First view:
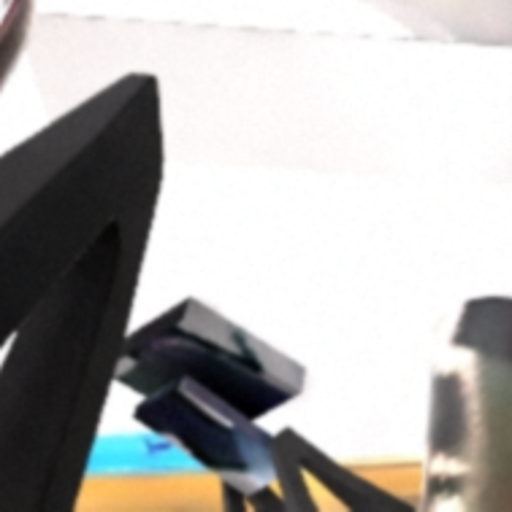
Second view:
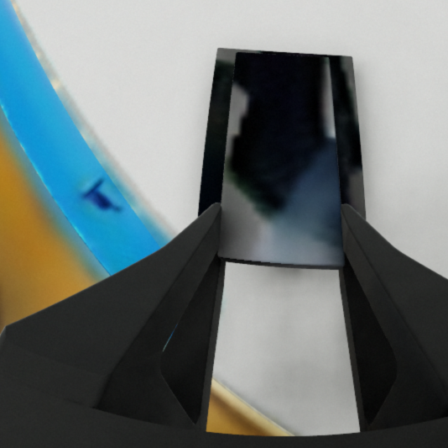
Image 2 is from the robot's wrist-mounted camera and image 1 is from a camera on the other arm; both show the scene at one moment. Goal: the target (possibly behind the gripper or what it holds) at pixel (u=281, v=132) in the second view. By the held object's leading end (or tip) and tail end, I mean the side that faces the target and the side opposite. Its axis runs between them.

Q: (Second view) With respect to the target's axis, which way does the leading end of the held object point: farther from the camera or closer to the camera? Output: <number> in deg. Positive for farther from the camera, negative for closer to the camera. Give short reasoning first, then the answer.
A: Leading end at [281, 155]
10 mm back along its center line: [281, 141]
If it were straight, that would be at [280, 144]
The difference has a component of 3.0 px farther from the camera
At about 3.1 px/mm, that's 3.0 / 3.1 = 1.0 mm
Its tail end leans asin(1.0 / 10) = 6° that way, so its leading end points closer to the camera
So: -6
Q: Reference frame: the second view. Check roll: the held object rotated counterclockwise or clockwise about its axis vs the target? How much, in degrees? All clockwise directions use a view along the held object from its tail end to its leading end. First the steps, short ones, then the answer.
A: Across its leading end, its midline runs from [229, 154] to [334, 155]
Matched to the target, that would run from [229, 153] to [334, 156]
So it's rolled about 1° counterclockwise
So: 1° counterclockwise
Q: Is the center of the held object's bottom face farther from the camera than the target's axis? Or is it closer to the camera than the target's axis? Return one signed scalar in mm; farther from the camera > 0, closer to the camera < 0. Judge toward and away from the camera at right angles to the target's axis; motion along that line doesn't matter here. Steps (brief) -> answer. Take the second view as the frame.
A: The second view: leading end at [281, 155], target at [281, 132]
The first view: leading end at [219, 428], target at [202, 383]
Let g be the gap along the axis, d the offset away from the second view's camera, and s the offset to the right in the second view
s ≈ -0.6 mm
In the second view it looks -7.4 mm out along the axis: 0.39 g + 0.92 d + 0.01 s = -7.4
In the first view it looks 17.7 mm out along the axis: 0.83 g - 0.24 d - 0.51 s = 17.7
Solving: g = 16.6 mm, d = -15.1 mm
So: -15.1
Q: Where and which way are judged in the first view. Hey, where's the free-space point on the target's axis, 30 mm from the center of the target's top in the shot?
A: [187, 442]
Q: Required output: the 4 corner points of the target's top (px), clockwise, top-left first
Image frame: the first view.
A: [100, 372], [178, 317], [301, 393], [223, 444]
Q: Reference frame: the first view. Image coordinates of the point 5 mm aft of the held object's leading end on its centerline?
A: [216, 438]
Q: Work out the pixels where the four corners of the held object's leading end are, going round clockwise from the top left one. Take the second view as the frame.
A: [237, 65], [327, 65], [341, 269], [221, 268]
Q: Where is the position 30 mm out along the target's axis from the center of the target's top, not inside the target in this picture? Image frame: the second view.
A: [279, 94]
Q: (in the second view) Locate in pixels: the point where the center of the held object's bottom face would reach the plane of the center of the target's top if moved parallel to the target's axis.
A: [282, 171]
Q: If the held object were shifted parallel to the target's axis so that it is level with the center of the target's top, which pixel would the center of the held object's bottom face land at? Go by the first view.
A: [226, 397]
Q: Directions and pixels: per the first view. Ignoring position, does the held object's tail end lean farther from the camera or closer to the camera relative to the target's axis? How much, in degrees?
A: 3° closer
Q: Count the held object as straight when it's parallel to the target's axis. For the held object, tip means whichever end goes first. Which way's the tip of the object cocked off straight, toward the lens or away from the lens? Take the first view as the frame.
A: Away
